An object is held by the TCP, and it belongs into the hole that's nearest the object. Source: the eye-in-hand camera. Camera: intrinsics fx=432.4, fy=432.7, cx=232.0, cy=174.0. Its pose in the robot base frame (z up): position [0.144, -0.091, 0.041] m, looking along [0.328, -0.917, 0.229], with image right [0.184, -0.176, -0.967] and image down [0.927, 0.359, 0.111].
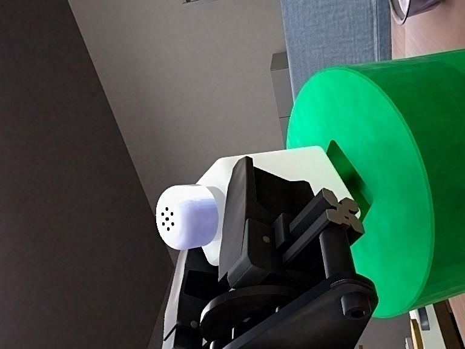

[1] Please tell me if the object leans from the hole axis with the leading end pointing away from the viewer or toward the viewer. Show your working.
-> If it were straight, the object would be seen about 63° from end-on
It's seen about 39° from end-on
Its back end leans 63 - 39 = 24° toward the viewer, so its leading end points away from the viewer
Final answer: Away
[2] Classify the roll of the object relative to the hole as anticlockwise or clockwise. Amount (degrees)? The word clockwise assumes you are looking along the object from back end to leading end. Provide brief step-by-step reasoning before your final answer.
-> Across its leading end, its midline runs from x=297, y=167 to x=335, y=235
Matched to the hole, that would run from x=292, y=172 to x=340, y=231
So it's rolled about 11° clockwise
Final answer: Clockwise, 11°
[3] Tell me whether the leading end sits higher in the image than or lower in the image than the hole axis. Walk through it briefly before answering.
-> Leading end at x=315, y=200, hole at x=340, y=193
Gap along the axis ≈ 14.8 mm
Pushed straight in, it lands at x=344, y=194
Its miss has a component of 1.7 px toward the bottom of the picture
Scale that way ≈ 2.24 px/mm
Offset = 1.7 / 2.24 = 0.8 mm
Final answer: Lower
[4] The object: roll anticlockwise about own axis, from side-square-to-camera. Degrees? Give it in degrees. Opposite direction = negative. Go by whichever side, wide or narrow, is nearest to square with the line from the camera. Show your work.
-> Across its leading end, its midline runs from x=297, y=167 to x=335, y=235
Square to the camera, that would run from x=309, y=161 to x=321, y=240
So it's rolled about 27° anticlockwise
Final answer: 27
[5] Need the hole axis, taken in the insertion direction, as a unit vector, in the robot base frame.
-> [0.10, -0.50, -0.86]
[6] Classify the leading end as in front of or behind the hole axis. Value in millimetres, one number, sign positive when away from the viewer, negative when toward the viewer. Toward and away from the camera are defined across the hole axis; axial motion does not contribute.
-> -3.5
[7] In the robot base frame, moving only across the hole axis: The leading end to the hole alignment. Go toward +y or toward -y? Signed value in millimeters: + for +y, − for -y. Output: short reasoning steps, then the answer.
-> Move toward the bottom of the picture ≈ -0.8 mm, along [0.91, 0.40, -0.12]
Move away from the viewer ≈ 3.5 mm, along [0.41, -0.77, 0.49]
y: -0.8 × 0.4 + 3.5 × -0.77 = -3.0 mm
Final answer: -3.0
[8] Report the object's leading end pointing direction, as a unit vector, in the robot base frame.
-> [0.32, -0.75, -0.58]
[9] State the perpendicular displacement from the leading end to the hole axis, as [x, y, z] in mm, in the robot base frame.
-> [0.7, -3.0, 1.8]
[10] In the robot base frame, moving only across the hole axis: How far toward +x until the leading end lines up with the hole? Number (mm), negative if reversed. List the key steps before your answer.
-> Move toward the bottom of the picture ≈ -0.8 mm, along [0.91, 0.40, -0.12]
Move away from the viewer ≈ 3.5 mm, along [0.41, -0.77, 0.49]
x: -0.8 × 0.91 + 3.5 × 0.41 = 0.7 mm
Final answer: 0.7
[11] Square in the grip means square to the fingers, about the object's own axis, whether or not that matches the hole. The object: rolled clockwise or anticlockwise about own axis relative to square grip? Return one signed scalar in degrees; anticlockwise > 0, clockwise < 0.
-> -7
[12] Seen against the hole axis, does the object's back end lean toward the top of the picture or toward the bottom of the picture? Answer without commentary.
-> Up
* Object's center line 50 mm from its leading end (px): x=227, y=211
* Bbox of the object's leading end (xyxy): [274, 144, 365, 254]
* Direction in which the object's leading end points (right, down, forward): [0.75, -0.04, 0.66]
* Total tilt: 25°
